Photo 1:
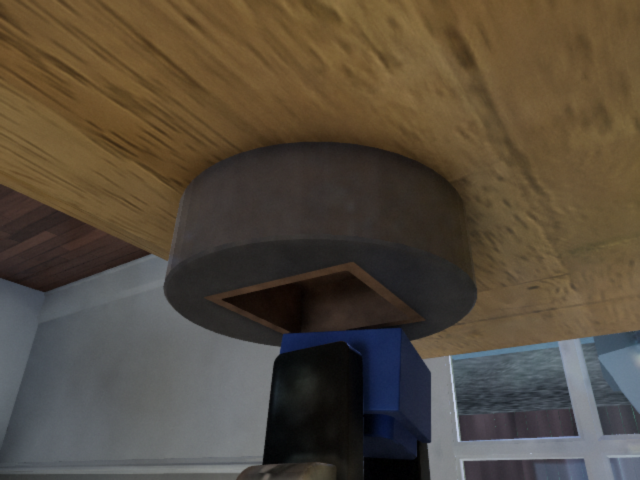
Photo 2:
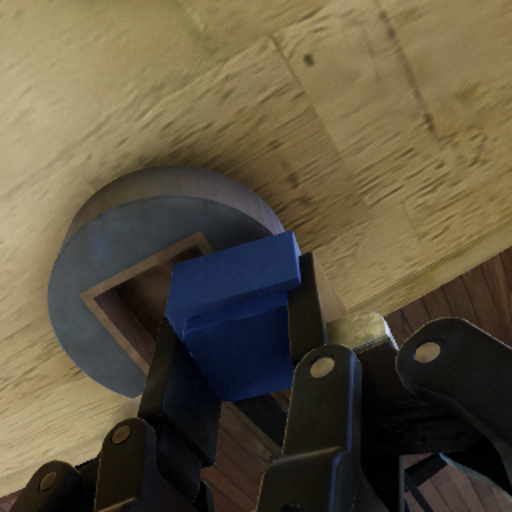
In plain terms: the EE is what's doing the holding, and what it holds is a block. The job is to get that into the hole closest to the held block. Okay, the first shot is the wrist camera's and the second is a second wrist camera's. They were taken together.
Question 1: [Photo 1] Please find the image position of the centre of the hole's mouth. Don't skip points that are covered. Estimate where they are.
(319, 309)

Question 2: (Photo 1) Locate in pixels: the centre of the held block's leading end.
(359, 353)

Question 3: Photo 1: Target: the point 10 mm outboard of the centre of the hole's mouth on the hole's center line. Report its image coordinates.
(318, 350)

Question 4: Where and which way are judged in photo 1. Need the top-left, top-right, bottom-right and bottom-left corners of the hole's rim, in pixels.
(220, 299), (347, 270), (411, 318), (300, 336)

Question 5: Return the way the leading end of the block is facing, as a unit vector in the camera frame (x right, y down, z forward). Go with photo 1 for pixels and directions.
[0.12, -0.83, 0.54]

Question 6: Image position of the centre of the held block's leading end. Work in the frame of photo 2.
(251, 293)

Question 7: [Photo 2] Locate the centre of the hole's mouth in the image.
(174, 315)

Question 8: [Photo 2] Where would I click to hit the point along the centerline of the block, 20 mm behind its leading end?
(252, 347)

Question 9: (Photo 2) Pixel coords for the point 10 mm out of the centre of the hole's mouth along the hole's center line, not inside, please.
(174, 337)

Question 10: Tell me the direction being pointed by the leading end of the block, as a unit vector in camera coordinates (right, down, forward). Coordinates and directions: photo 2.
[-0.04, -0.57, 0.82]

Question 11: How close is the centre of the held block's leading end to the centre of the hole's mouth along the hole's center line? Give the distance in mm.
5 mm

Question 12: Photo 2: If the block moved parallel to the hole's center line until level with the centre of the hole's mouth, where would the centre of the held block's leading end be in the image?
(250, 283)

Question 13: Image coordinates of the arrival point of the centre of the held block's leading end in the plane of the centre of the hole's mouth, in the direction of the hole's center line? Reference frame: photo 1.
(359, 335)

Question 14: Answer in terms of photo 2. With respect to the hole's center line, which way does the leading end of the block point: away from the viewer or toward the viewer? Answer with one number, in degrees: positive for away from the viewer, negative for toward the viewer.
-5.2

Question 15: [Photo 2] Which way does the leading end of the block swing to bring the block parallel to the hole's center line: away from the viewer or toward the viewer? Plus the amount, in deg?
away, 5.2°

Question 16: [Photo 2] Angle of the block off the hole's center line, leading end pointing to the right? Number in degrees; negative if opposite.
+5.0

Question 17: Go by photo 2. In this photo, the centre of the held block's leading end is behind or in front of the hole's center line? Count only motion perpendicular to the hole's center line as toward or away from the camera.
in front

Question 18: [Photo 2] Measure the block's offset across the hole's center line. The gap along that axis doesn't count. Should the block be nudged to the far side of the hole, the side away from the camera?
Yes

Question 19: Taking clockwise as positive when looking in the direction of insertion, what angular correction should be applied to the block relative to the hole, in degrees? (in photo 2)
-8.0°

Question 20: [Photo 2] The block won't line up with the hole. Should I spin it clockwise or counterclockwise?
Spin it 8.0° counterclockwise.

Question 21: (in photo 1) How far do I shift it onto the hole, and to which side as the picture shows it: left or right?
10 mm to the left

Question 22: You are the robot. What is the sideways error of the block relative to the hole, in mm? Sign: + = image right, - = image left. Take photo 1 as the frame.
+10 mm
